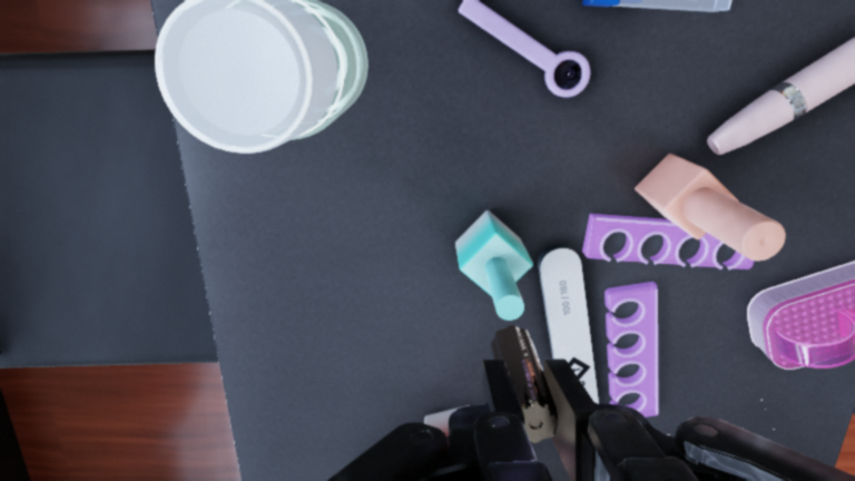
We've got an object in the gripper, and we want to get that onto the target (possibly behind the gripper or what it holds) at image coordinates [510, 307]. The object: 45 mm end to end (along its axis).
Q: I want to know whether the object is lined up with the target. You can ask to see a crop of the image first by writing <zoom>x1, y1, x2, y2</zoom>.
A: <zoom>420, 250, 590, 420</zoom>
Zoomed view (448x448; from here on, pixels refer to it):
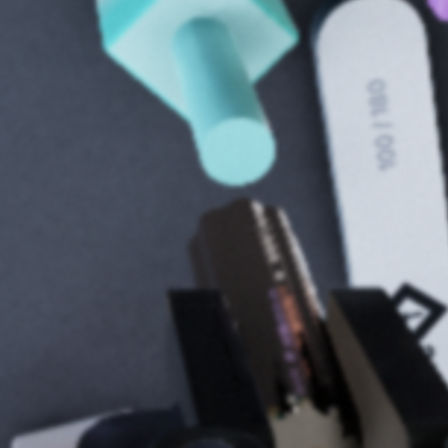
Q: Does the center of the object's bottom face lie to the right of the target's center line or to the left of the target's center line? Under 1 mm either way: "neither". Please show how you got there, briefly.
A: Leading end at (242, 246), target at (237, 151)
Gap along the axis ≈ 25.0 mm
Pushed straight on, it lands at (216, 160)
Its miss has a component of 22.9 px to the left
Scale that way ≈ 6.37 px/mm
Offset = 22.9 / 6.37 = 3.6 mm
So: left
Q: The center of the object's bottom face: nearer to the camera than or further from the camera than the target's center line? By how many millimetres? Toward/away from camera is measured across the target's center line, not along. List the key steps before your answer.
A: Leading end at (242, 246), target at (237, 151)
Gap along the axis ≈ 25.0 mm
Pushed straight on, it lands at (216, 160)
Its miss has a component of 2.0 px further from the camera
Scale that way ≈ 5.62 px/mm
Offset = 2.0 / 5.62 = 0.4 mm
So: further, 0.4 mm
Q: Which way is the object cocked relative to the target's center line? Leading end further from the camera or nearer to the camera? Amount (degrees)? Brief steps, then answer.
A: If it were straight, the object would be seen about 33° from end-on
It's seen about 32° from end-on
Its tail end leans 33 - 32 = 1° nearer to the camera, so its leading end points further from the camera
So: further, 1°
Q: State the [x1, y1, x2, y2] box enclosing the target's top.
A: [200, 117, 275, 185]
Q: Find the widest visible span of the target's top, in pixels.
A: 76 px
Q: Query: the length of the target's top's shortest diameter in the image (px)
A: 66 px
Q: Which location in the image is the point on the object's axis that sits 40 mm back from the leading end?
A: (297, 431)
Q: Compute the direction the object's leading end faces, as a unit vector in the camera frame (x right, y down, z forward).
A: [0.00, -0.33, 0.94]
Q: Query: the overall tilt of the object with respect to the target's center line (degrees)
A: 2°
